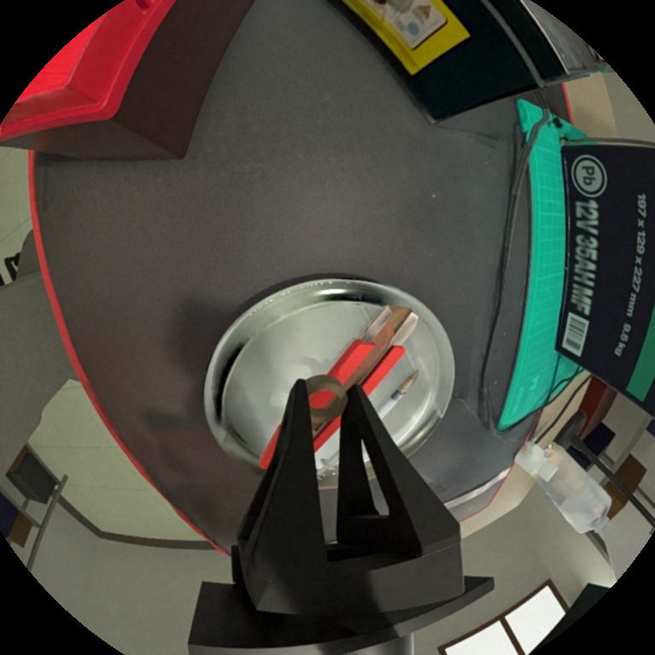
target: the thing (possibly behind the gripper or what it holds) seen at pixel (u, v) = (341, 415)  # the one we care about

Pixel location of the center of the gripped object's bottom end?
[320, 395]

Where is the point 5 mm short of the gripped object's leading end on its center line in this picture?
[321, 401]

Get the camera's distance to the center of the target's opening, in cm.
15.7 cm

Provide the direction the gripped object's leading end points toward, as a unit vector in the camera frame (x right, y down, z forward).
[-0.18, -0.38, 0.91]

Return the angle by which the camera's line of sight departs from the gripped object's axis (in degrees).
38°

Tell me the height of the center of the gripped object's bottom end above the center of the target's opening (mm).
12.0 mm

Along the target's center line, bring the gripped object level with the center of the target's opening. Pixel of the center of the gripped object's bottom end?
[316, 381]

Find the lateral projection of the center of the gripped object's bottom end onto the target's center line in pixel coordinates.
[346, 429]

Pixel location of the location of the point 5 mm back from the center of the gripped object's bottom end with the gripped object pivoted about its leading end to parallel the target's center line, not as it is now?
[322, 401]

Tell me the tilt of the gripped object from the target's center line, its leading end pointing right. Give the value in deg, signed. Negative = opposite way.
1

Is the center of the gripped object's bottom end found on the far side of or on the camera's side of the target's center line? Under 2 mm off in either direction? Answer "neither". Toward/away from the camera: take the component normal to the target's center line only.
Camera's side

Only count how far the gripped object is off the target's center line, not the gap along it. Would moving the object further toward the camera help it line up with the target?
No

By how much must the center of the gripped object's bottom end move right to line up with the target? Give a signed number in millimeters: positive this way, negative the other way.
7.0

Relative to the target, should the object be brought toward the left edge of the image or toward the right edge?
It should be brought toward the right edge.

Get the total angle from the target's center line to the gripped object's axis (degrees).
1°
